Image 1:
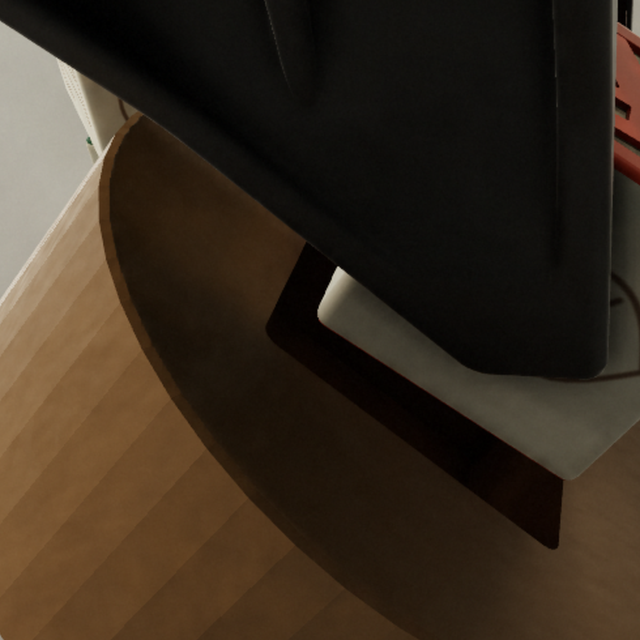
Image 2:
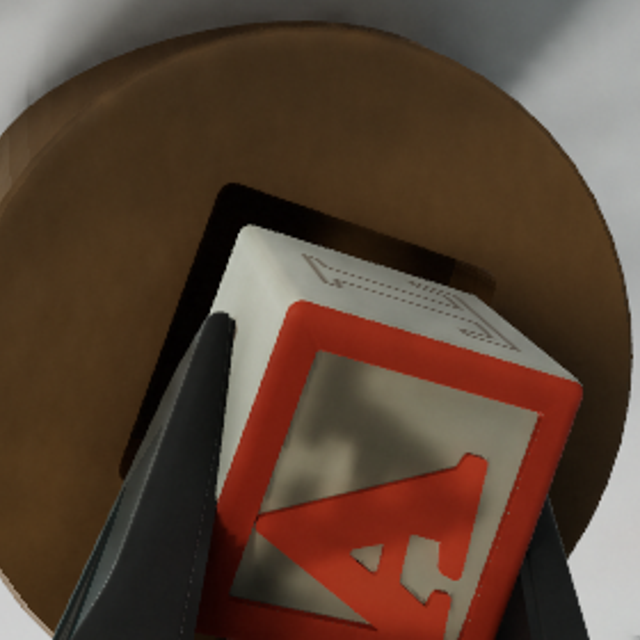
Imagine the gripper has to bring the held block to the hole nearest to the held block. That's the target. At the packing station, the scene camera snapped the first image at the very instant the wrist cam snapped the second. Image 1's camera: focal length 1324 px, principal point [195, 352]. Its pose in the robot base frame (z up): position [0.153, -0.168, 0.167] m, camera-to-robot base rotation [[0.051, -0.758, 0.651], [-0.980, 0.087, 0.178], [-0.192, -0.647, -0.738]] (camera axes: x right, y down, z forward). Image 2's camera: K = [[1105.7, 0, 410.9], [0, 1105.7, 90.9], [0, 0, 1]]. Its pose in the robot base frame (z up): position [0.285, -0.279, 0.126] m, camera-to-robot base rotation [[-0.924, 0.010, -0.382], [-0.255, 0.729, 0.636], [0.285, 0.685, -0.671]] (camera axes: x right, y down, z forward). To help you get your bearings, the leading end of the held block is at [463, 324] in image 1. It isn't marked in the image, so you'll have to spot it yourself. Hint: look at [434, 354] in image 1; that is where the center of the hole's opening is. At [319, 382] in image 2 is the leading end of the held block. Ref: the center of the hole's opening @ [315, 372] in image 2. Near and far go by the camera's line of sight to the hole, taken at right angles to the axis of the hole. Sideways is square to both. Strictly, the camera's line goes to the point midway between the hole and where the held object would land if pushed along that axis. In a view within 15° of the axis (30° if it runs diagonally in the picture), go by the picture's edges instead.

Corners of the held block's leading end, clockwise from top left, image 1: [372, 180], [592, 325], [570, 492], [309, 322]
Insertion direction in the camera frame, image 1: [-0.54, 0.64, 0.55]
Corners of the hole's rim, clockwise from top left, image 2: [223, 178], [500, 272], [403, 559], [113, 482]
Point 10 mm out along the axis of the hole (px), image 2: [329, 394]
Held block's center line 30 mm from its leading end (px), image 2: [391, 501]
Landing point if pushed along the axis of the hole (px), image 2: [313, 372]
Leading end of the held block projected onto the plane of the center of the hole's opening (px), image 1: [434, 352]
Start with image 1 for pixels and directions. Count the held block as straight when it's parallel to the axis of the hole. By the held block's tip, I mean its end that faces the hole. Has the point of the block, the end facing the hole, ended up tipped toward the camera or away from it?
Away from it
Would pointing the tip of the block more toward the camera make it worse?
No
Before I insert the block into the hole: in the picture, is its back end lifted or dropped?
Lifted
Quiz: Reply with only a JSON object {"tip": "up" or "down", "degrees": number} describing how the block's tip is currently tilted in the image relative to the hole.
{"tip": "down", "degrees": 3}
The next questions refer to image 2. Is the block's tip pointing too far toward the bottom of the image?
No
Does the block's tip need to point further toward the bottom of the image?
Yes
